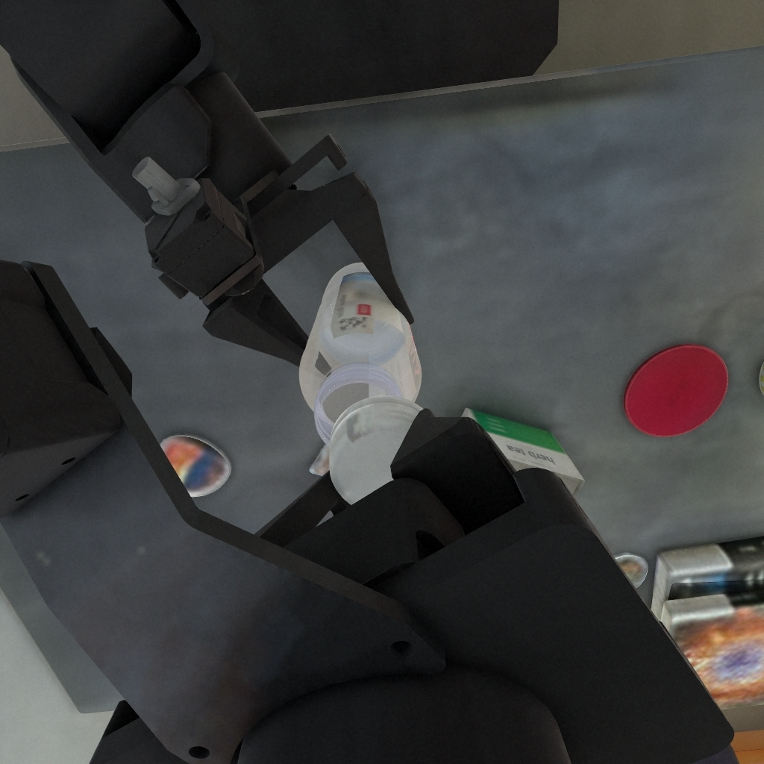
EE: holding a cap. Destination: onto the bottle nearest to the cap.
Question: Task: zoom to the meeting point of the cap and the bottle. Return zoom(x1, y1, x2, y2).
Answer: zoom(280, 360, 490, 570)
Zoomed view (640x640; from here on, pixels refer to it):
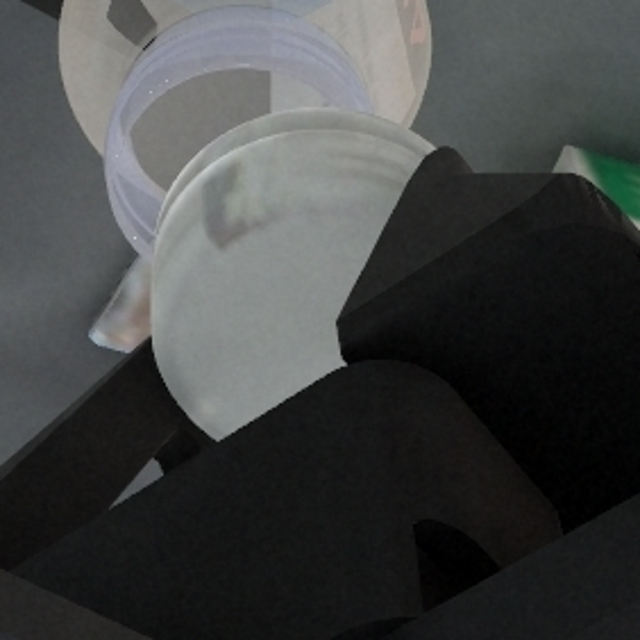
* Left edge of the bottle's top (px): (105, 186)
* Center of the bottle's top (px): (242, 183)
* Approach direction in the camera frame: [-0.03, -0.41, 0.91]
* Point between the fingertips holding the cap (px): (324, 280)

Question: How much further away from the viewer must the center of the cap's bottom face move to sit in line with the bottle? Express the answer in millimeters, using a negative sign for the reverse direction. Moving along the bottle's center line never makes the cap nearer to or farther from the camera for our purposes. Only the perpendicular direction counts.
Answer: -8

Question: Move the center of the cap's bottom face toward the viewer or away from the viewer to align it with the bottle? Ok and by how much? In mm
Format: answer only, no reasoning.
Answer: Toward, 8 mm
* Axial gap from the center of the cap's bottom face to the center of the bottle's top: 4 mm

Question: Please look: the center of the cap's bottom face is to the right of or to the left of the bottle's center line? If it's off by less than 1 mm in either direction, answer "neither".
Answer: Right

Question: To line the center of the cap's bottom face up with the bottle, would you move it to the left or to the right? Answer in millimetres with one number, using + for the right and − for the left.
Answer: -10
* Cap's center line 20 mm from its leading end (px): (323, 341)
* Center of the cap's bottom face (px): (318, 249)
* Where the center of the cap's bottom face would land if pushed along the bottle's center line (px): (317, 233)
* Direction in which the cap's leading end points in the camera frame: [-0.02, -0.41, 0.91]
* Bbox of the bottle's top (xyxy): [108, 61, 375, 296]
